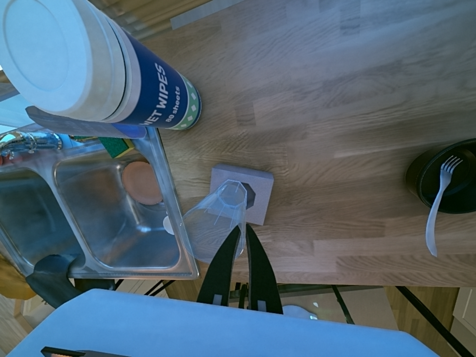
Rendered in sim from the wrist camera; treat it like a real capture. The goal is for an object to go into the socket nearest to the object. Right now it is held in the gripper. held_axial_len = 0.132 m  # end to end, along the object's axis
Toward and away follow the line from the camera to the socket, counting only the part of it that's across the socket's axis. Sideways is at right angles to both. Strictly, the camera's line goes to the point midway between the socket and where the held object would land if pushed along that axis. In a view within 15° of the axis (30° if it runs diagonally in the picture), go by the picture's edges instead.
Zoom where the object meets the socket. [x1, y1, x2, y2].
[180, 170, 280, 270]
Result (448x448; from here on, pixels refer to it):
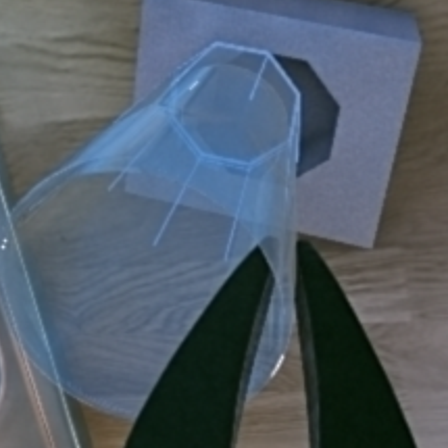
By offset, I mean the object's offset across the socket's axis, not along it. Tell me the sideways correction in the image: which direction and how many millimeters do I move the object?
Right, 16 mm
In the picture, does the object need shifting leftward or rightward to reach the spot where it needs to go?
It needs shifting rightward.
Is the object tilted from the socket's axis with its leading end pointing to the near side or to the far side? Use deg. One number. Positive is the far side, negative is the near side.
-0.2
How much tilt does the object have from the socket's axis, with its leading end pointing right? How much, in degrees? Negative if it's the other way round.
-0.8
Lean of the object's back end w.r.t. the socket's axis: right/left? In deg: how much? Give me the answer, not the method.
0.8° right
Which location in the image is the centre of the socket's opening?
(266, 119)
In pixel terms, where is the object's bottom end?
(234, 104)
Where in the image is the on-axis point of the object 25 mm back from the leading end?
(222, 127)
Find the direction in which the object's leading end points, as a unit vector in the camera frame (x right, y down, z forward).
[0.15, -0.29, 0.95]
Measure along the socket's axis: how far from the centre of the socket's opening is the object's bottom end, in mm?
3 mm
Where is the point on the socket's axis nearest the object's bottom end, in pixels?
(265, 121)
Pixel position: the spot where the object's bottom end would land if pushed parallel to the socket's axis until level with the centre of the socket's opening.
(235, 102)
